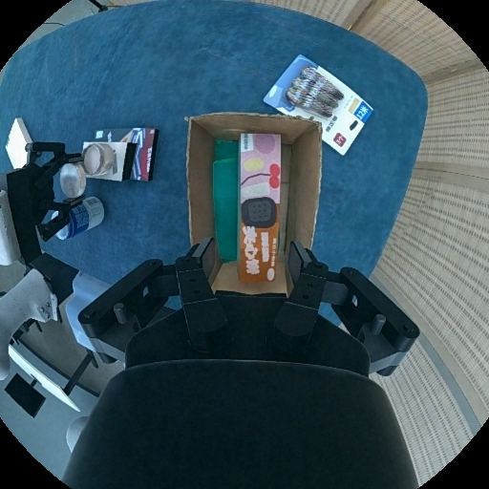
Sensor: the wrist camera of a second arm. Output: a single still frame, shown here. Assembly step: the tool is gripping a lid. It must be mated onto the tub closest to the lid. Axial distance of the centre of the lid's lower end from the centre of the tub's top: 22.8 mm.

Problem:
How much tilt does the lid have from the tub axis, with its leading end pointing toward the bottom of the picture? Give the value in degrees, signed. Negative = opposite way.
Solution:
-5

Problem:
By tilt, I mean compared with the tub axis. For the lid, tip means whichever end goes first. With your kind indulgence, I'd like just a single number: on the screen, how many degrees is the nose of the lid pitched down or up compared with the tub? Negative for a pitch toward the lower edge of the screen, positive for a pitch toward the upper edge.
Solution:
+5°

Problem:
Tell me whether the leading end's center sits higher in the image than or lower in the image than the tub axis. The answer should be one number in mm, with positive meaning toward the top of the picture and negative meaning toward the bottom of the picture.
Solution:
-28.7

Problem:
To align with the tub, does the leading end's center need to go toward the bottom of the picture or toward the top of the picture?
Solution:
up

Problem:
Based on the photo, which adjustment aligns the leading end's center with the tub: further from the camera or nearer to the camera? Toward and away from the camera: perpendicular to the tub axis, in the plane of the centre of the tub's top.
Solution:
nearer

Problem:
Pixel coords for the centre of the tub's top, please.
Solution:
x=89, y=159

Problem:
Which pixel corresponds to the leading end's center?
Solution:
x=75, y=179

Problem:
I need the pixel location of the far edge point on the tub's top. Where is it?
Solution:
x=79, y=161

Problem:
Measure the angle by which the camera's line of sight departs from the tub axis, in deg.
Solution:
45

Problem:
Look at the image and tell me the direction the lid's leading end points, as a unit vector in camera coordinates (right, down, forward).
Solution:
[0.08, -0.44, 0.89]

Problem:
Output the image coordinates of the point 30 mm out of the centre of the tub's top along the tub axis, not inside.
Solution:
x=77, y=160

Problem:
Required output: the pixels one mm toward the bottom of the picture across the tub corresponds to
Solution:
0.6

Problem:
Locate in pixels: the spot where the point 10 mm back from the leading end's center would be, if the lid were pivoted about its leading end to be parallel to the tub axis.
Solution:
x=70, y=179

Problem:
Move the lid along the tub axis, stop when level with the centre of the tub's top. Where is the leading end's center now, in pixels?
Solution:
x=84, y=177

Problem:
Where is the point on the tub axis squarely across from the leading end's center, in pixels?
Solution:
x=80, y=160
